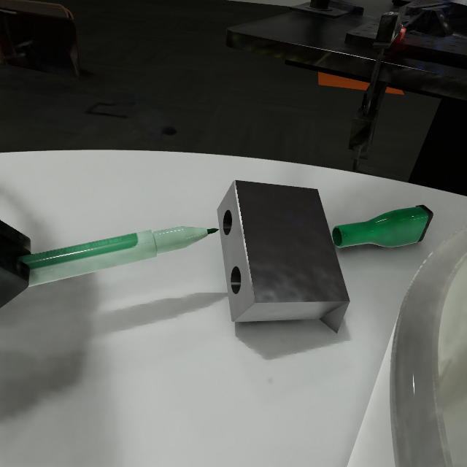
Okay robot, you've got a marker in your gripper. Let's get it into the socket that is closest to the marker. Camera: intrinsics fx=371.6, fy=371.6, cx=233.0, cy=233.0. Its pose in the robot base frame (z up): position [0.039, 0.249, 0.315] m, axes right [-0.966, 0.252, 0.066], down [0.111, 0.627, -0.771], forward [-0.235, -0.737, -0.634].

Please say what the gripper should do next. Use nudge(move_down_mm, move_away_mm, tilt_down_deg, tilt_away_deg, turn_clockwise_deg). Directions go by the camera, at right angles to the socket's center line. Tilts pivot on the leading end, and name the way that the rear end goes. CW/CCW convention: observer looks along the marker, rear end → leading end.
nudge(-2.8, 3.8, -15, -4, 0)
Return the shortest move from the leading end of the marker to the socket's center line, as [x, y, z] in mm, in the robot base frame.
[0.0, -4.7, 0.0]
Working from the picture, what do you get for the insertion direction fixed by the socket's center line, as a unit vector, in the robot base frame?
[-0.98, 0.00, -0.21]
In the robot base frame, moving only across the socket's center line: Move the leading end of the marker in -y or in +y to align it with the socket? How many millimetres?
5 mm -y
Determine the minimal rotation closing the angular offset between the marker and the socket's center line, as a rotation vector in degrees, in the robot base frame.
[1, -14, -6]
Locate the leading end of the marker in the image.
(219, 229)
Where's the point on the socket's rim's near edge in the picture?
(231, 222)
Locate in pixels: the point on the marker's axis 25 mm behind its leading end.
(153, 243)
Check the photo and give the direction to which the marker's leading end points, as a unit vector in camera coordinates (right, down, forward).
[0.93, -0.21, 0.29]
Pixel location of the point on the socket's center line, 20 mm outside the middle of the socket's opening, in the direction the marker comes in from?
(177, 219)
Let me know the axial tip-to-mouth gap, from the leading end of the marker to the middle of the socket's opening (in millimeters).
4
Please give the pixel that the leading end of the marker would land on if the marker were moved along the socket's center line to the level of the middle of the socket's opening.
(230, 229)
